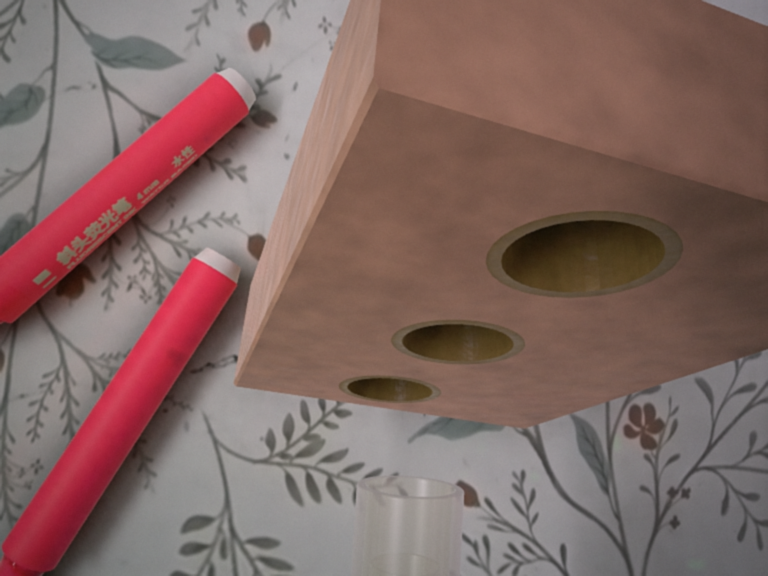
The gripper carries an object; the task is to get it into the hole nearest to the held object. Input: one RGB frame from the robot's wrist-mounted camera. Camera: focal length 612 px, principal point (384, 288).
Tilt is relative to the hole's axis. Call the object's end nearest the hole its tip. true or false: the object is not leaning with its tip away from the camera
true
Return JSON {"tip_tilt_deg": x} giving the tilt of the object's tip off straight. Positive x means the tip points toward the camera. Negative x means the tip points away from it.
{"tip_tilt_deg": 18}
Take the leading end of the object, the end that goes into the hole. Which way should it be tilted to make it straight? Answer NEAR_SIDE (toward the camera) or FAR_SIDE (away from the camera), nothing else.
FAR_SIDE
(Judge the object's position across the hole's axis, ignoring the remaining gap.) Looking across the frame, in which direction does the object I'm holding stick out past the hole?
To the left.
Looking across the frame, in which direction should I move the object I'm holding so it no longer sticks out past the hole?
To the right.
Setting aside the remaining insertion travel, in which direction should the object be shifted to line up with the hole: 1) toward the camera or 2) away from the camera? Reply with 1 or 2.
2
